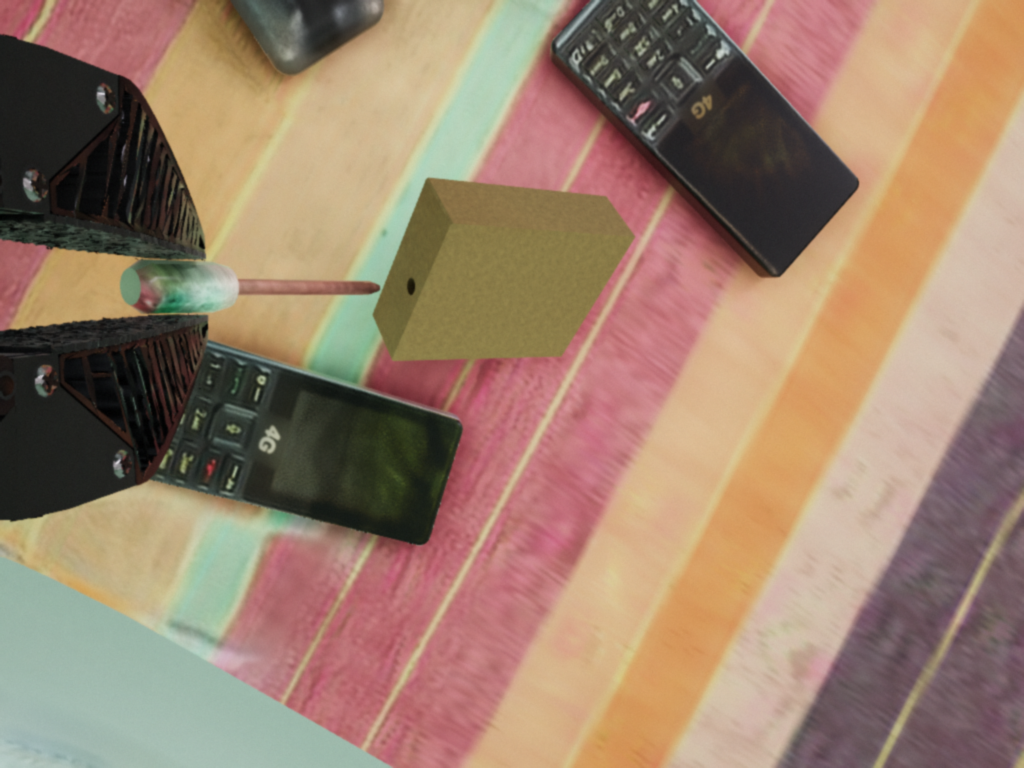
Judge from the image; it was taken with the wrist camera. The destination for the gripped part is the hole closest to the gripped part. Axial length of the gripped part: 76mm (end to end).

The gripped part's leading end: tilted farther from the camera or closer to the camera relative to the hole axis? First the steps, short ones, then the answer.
If it were straight, the gripped part would be seen about 65° from end-on
It's seen about 44° from end-on
Its back end leans 65 - 44 = 21° closer to the camera, so its leading end points farther from the camera
Answer: Farther

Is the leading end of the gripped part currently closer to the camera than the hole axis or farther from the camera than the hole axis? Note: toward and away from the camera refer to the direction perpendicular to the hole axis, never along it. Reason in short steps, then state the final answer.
Leading end at (377, 287), hole at (411, 286)
Gap along the axis ≈ 6.6 mm
Pushed straight in, it lands at (398, 288)
Its miss has a component of 12.3 px farther from the camera
Scale that way ≈ 1.56 px/mm
Offset = 12.3 / 1.56 = 7.9 mm
Answer: Farther

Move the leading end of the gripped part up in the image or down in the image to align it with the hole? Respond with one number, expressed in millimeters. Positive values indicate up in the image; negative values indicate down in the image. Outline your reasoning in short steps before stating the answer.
Leading end at (377, 287), hole at (411, 286)
Gap along the axis ≈ 6.6 mm
Pushed straight in, it lands at (398, 288)
Its miss has a component of 2.3 px down in the image
Scale that way ≈ 3.5 px/mm
Offset = 2.3 / 3.5 = 0.7 mm
Answer: +0.7

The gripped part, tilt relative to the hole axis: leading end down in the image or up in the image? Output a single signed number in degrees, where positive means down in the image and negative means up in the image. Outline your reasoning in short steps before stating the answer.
Leading end at (377, 287)
50 mm back along its center line: (231, 287)
If it were straight, that would be at (197, 283)
The difference has a component of 2.8 px down in the image
At about 4.07 px/mm, that's 2.8 / 4.07 = 0.7 mm
Its back end leans asin(0.7 / 50) = 1° that way, so its leading end points up in the image
Answer: -1
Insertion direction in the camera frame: [0.83, -0.04, 0.55]
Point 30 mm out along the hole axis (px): (309, 283)
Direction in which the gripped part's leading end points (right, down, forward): [0.58, -0.09, 0.81]
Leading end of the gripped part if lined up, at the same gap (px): (389, 285)
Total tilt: 22 degrees
